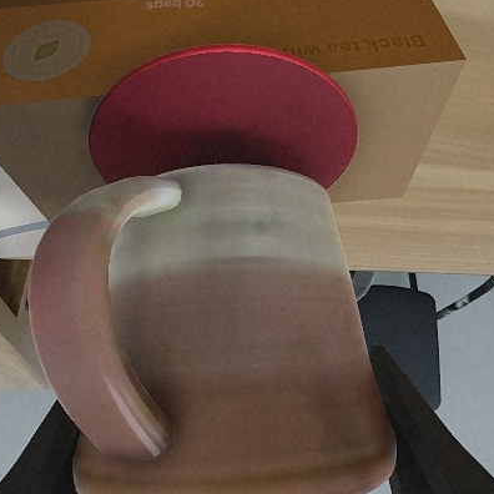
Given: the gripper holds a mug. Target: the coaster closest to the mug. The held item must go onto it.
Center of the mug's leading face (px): (225, 209)
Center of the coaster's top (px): (226, 161)
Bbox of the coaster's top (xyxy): [89, 49, 358, 224]
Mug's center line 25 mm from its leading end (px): (229, 277)
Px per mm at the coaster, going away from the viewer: 1.8
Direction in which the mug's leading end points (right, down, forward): [-0.06, -0.92, 0.39]
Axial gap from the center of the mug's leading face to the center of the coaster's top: 10.6 mm
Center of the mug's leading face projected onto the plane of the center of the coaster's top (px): (224, 185)

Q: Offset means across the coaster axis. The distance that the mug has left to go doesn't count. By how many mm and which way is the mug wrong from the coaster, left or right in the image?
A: 1.0 mm left

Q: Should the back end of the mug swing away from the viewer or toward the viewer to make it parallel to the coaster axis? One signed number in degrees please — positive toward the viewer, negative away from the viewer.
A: 9

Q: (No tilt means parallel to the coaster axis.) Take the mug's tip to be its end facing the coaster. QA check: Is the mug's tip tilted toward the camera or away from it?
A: The tip is tilted 9° toward the camera.

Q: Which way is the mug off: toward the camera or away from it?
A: Away from the camera, 14.9 mm.

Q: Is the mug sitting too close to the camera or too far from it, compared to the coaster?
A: Too far
